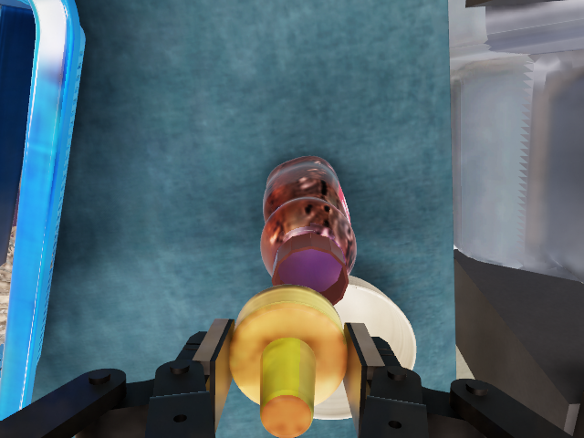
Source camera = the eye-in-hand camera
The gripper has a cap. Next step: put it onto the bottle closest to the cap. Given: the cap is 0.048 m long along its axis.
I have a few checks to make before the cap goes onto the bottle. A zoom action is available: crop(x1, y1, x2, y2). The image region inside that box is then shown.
crop(140, 168, 410, 438)
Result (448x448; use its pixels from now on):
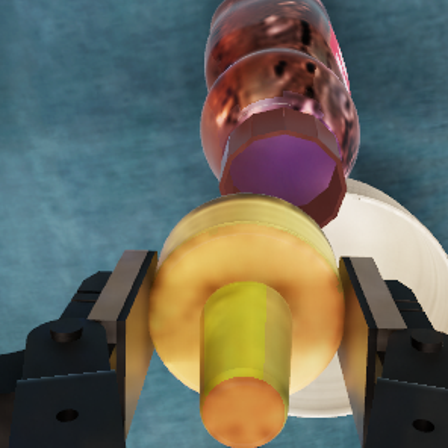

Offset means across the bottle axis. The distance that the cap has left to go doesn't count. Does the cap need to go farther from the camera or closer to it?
Closer to the camera, by 2 mm.

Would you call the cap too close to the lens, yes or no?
No

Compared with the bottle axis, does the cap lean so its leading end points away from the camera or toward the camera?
away

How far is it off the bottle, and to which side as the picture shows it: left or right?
9 mm to the left
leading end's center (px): (247, 274)
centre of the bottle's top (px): (283, 188)
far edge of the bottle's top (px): (283, 242)
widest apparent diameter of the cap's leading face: 177 px
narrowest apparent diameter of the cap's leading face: 162 px
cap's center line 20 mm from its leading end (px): (246, 321)
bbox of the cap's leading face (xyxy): [159, 190, 336, 353]
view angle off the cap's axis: 27.4°
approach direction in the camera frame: [0.01, -0.36, 0.93]
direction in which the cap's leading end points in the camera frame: [0.01, -0.21, 0.98]
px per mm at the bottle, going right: 3.6
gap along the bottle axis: 35 mm
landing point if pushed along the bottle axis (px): (249, 196)
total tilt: 9.0°
